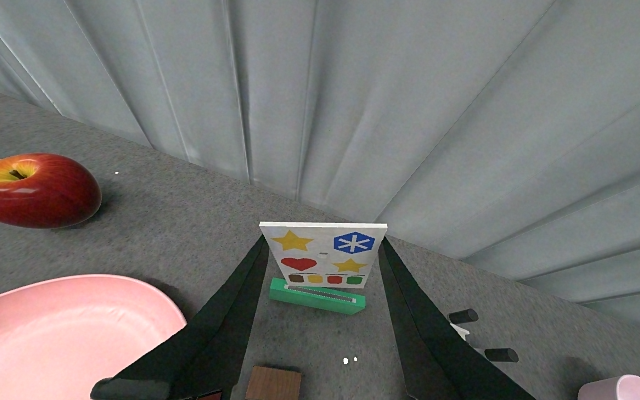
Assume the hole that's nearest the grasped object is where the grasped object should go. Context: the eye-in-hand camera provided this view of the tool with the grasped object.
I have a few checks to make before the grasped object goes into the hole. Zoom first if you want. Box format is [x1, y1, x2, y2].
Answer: [270, 170, 460, 360]
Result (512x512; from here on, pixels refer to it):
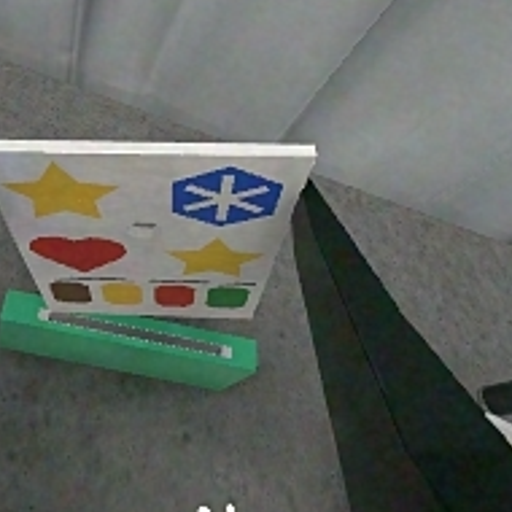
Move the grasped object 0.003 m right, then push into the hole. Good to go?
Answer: Not yet. Tilt the grasped object's tail end 15° right and 2° down in the image, pivoting on its leading end. Roll it 5° clockwise, as seen from its tail end. Then make that move, and push it straight in.
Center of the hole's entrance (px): (136, 333)
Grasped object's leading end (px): (149, 311)
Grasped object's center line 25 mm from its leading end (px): (148, 285)
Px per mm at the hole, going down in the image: 2.7
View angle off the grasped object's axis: 18°
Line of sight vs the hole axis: 18°
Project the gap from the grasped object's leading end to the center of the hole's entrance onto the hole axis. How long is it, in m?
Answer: Unclear from this far: about 0.029 to 0.053 m. A closer look would help.
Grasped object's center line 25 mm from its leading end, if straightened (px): (168, 289)
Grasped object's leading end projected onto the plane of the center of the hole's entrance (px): (130, 334)
